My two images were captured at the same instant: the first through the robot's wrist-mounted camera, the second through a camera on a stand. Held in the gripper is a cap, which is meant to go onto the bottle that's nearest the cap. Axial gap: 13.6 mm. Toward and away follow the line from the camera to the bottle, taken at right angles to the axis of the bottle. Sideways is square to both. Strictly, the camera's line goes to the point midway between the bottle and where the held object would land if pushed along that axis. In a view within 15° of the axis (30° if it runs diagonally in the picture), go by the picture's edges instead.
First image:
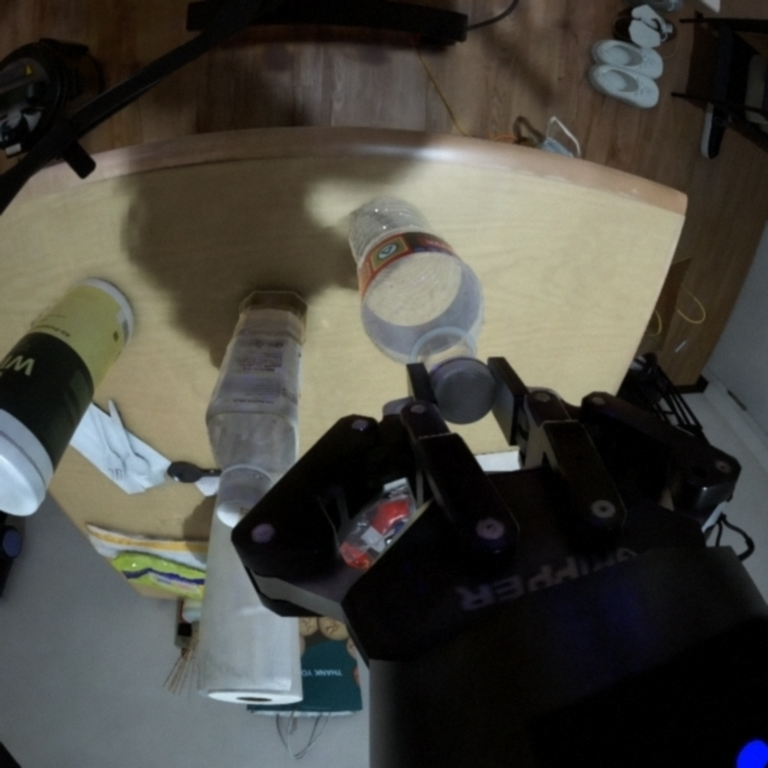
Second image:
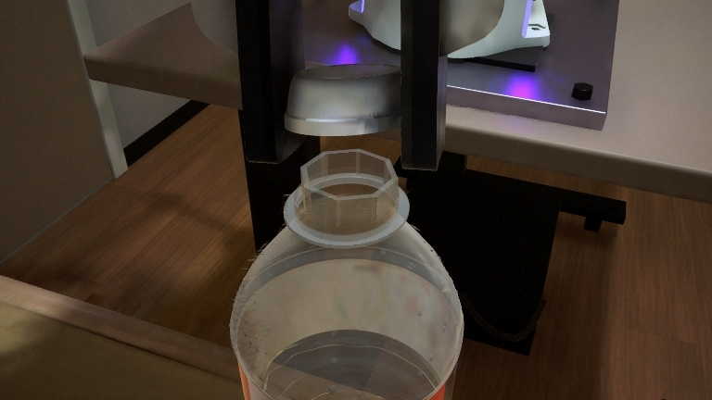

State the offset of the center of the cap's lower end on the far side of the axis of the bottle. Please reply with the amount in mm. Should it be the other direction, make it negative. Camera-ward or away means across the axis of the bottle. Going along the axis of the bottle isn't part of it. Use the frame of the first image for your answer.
0.6

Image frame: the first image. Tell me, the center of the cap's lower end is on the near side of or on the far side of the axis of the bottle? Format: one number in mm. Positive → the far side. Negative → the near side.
0.6

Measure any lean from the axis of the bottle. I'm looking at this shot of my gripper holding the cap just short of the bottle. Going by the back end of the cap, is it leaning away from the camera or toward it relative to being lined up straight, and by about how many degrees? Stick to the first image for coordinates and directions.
Toward the camera, 16°

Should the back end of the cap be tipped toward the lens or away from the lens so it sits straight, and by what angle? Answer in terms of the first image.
Away from the lens, 16°
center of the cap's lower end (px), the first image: (458, 386)
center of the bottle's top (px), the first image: (449, 366)
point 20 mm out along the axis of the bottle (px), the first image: (462, 395)
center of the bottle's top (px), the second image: (348, 172)
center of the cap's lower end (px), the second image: (349, 123)
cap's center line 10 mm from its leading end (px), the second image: (348, 79)
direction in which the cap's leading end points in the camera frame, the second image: [0.02, 0.94, 0.34]
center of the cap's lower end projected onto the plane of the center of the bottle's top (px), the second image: (349, 173)
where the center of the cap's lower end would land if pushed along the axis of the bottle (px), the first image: (450, 367)
